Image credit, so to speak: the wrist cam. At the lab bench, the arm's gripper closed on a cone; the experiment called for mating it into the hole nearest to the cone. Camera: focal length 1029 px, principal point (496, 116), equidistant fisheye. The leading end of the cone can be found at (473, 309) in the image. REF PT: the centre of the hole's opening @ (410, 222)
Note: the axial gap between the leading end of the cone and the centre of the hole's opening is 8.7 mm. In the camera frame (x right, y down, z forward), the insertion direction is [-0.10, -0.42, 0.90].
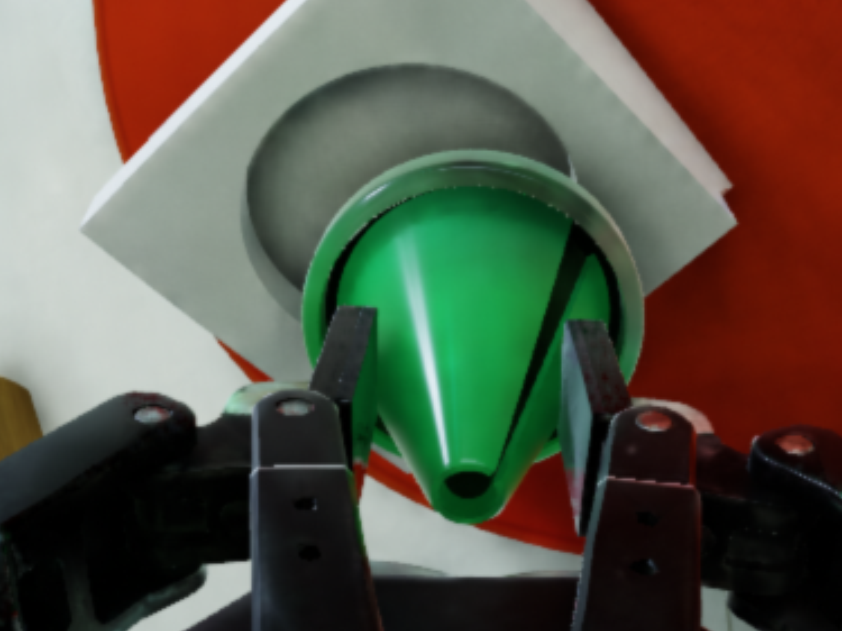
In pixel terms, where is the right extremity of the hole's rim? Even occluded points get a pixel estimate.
(579, 205)

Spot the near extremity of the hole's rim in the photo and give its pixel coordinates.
(393, 64)

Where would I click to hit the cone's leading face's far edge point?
(483, 450)

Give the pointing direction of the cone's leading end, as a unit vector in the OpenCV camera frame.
[-0.01, -0.23, 0.97]

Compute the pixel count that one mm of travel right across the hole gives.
4.8

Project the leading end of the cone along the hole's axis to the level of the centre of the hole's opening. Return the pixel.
(469, 286)

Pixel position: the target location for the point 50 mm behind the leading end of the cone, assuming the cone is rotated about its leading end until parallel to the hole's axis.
(496, 478)

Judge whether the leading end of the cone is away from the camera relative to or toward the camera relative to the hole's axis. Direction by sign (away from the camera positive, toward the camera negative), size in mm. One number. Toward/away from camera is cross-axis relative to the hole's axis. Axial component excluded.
+17.6

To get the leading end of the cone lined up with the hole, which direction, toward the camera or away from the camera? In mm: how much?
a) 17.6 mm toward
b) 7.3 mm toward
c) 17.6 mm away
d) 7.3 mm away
a

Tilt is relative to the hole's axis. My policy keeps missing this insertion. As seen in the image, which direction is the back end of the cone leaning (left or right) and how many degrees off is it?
Left, 4 degrees

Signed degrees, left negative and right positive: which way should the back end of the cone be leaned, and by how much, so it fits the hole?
+4°

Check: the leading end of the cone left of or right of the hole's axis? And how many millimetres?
Right, 11.3 mm

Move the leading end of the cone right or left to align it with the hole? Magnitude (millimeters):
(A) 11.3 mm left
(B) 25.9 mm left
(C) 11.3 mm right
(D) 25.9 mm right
A

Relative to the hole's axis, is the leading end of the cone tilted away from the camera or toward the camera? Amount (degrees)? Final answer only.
Away, 12°

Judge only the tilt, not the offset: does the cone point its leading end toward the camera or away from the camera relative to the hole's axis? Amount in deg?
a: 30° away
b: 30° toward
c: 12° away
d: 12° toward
c

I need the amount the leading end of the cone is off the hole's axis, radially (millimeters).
20.9 mm
